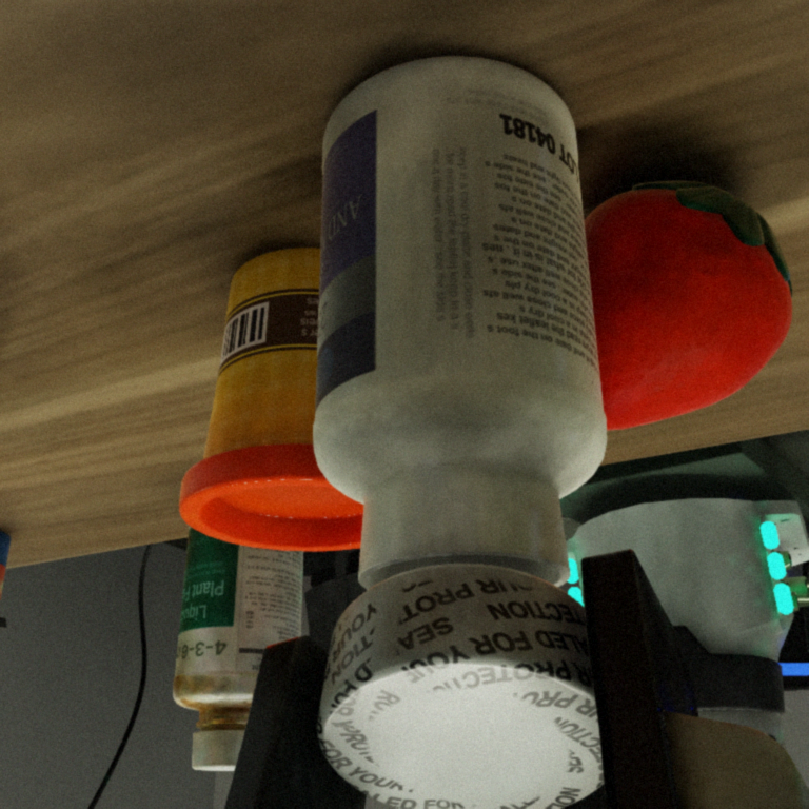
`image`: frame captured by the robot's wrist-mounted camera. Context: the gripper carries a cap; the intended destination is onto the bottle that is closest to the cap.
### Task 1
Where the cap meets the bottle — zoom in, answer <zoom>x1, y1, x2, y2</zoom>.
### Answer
<zoom>220, 369, 660, 809</zoom>
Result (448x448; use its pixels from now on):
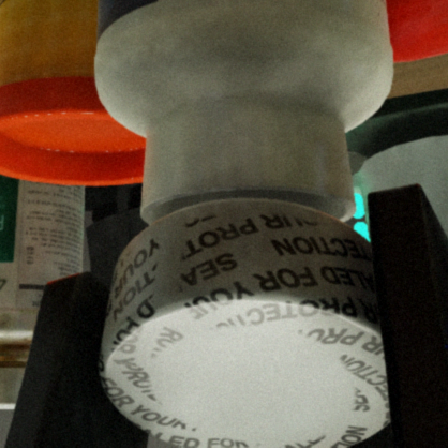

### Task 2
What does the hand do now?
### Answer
Swing the cap's tail end 27 degrees away from the viewer, pivoting on its leading end. Move the cap 2 mm away from the viewer. Then guide it straight on.

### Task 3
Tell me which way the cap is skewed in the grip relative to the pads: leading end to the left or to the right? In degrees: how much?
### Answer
left, 1 degree
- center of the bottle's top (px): (247, 215)
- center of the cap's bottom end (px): (249, 282)
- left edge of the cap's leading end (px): (115, 281)
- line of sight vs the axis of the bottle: 76 degrees
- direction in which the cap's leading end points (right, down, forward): [0.05, -0.63, 0.77]
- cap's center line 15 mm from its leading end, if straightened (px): (253, 395)
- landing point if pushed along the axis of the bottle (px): (247, 212)
